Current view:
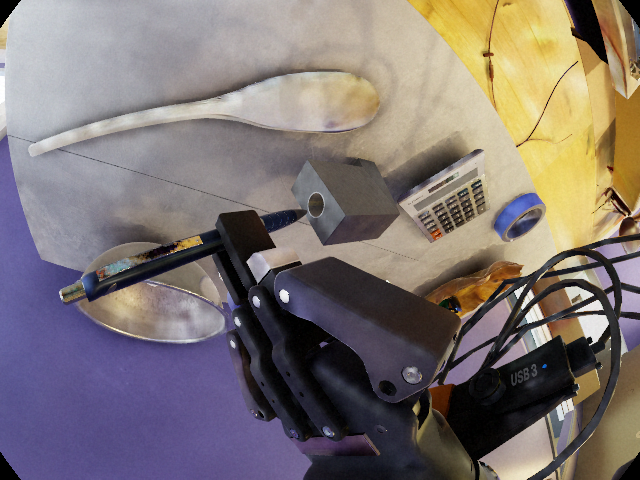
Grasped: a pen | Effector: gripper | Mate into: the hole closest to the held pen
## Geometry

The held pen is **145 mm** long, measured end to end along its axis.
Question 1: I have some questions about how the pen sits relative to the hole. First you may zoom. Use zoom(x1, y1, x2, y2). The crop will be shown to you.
zoom(220, 160, 340, 280)
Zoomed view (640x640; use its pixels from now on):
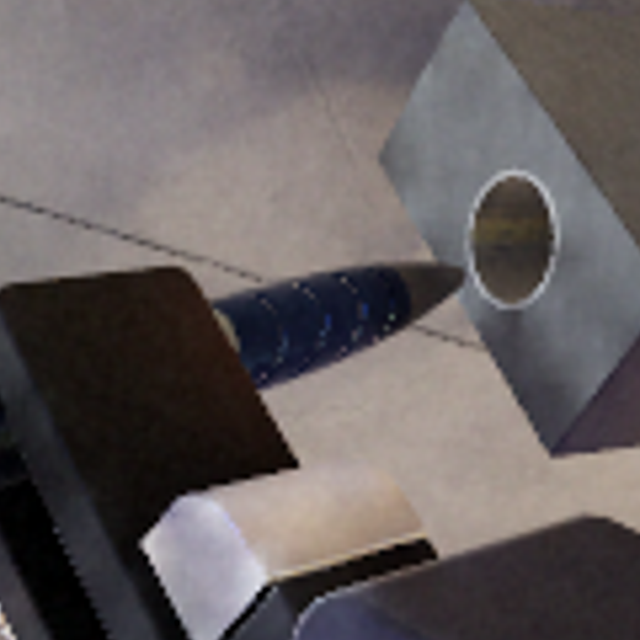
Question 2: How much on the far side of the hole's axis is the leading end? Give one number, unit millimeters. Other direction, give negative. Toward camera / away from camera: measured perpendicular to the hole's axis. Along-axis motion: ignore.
0.7
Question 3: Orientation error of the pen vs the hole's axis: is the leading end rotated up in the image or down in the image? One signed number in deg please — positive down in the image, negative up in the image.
-10
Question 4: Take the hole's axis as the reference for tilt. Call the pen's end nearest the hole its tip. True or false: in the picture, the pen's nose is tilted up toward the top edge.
True
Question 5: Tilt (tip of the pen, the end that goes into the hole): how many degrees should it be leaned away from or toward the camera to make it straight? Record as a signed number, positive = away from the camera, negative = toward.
-14°
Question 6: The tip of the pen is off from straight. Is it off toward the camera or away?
away
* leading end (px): (457, 276)
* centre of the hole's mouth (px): (510, 239)
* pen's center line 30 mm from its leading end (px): (285, 330)
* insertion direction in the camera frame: [0.76, -0.09, 0.64]
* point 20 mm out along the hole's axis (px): (378, 240)
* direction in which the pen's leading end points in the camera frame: [0.57, -0.27, 0.78]
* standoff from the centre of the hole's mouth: 8.1 mm
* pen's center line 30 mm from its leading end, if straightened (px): (241, 282)
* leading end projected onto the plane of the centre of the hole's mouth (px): (507, 275)
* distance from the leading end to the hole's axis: 4.5 mm
